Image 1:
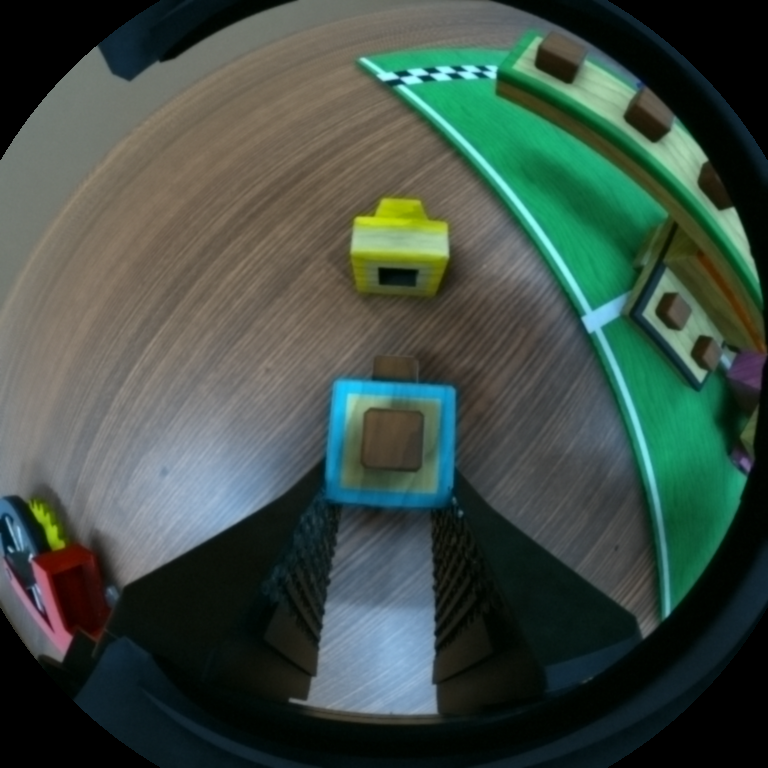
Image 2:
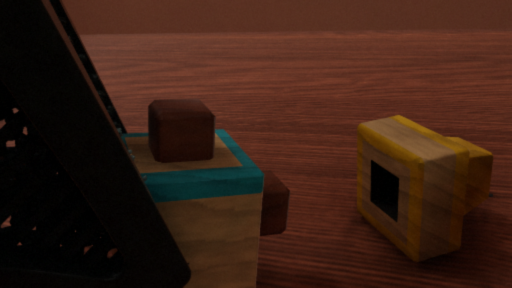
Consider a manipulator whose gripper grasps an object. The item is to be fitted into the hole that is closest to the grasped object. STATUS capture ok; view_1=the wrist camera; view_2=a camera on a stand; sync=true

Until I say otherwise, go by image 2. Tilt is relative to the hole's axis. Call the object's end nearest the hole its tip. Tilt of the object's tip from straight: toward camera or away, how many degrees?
Away, 4°
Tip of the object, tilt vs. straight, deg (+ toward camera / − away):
-4°
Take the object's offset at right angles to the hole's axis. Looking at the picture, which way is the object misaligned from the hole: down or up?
Up
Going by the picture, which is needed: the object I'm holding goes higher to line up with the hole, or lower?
lower
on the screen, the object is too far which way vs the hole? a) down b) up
b
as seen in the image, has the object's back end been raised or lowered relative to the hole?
it's been raised.
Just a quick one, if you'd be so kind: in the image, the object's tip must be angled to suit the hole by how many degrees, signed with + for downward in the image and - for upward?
-8°
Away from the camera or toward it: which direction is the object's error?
Toward the camera.
